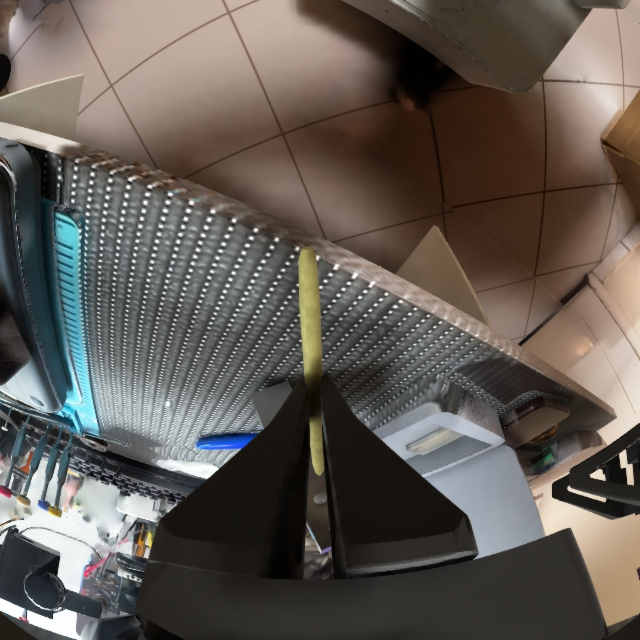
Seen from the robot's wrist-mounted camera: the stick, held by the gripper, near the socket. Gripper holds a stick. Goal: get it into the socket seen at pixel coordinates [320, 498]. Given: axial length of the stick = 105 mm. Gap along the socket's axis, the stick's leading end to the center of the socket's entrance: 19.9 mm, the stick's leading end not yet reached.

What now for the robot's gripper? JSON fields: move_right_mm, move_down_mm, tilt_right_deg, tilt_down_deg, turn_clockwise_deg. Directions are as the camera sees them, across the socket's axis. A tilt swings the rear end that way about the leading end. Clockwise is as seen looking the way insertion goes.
{"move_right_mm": 0.4, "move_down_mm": 7.5, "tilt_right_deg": 2, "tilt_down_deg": 15, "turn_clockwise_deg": 0}
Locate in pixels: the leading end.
(319, 474)
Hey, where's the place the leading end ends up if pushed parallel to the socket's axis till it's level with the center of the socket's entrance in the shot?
(319, 485)
